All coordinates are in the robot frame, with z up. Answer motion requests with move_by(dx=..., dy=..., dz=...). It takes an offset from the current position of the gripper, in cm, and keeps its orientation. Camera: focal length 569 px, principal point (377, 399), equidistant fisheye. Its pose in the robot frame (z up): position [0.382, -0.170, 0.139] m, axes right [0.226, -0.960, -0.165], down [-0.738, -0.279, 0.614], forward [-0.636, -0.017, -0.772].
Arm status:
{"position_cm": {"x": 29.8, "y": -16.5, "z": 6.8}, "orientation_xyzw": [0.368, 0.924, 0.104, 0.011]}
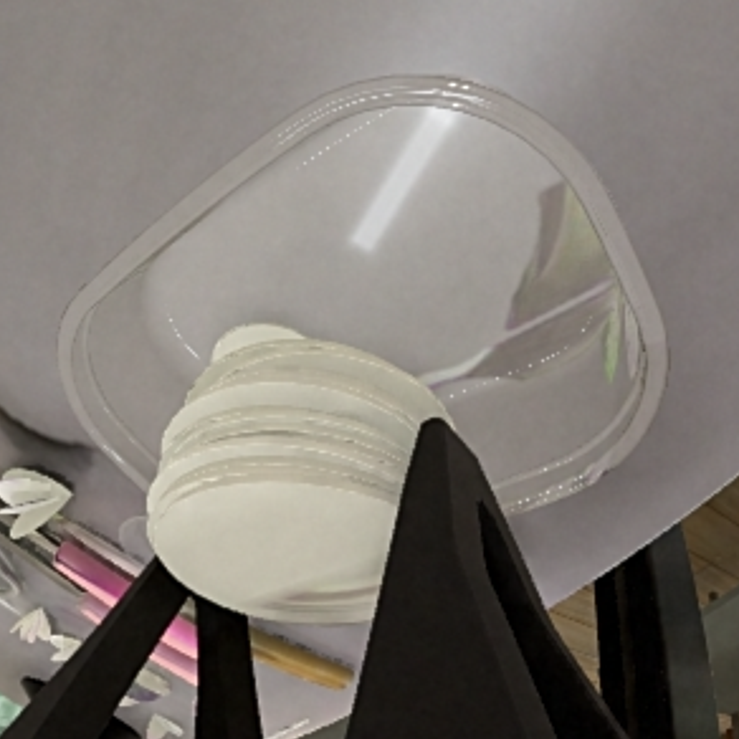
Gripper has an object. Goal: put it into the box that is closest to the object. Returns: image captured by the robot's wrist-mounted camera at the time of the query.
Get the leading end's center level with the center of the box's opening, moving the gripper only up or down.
move_by(dx=0.0, dy=0.0, dz=-0.9)

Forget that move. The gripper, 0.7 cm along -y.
move_by(dx=0.0, dy=-0.7, dz=0.0)
